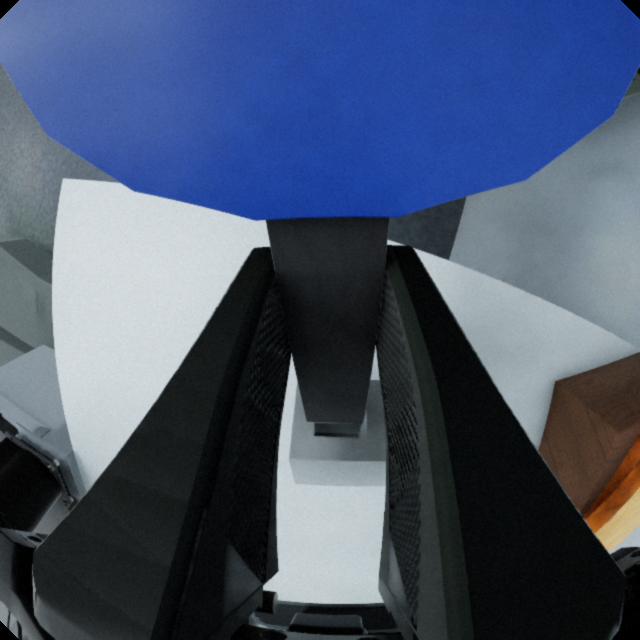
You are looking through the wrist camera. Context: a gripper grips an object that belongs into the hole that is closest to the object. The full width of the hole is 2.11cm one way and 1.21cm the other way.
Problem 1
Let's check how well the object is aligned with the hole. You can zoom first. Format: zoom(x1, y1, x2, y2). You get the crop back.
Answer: zoom(250, 280, 440, 470)
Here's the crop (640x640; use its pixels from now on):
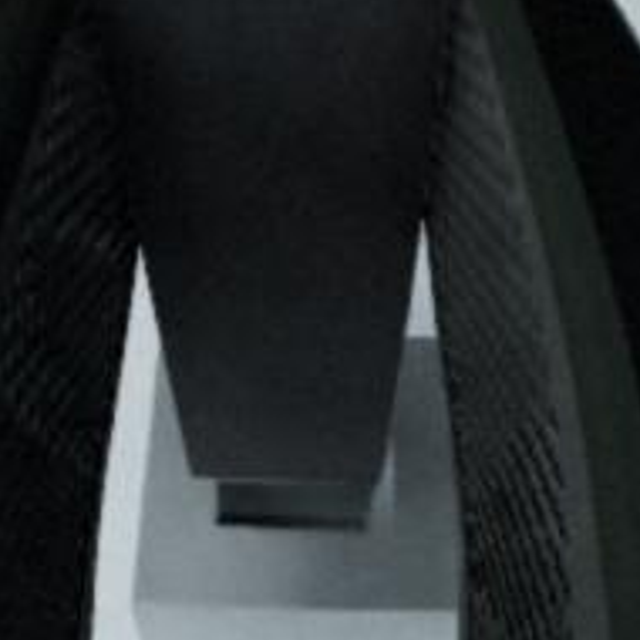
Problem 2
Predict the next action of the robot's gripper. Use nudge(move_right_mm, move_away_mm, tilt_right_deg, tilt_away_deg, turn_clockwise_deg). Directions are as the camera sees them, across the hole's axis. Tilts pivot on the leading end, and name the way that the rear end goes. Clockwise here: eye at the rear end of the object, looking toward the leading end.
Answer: nudge(2.2, 0.7, 4, 1, 0)
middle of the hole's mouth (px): [305, 482]
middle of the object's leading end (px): [288, 463]
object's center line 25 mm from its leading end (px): [285, 349]
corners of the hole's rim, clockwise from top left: [218, 433], [392, 439], [395, 531], [212, 525]
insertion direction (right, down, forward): [-0.02, 0.69, 0.72]
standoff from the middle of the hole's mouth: 6.0 mm
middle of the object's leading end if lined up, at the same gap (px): [309, 460]
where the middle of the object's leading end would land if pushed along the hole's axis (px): [285, 484]
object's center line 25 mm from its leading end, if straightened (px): [305, 347]
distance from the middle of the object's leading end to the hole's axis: 2.3 mm
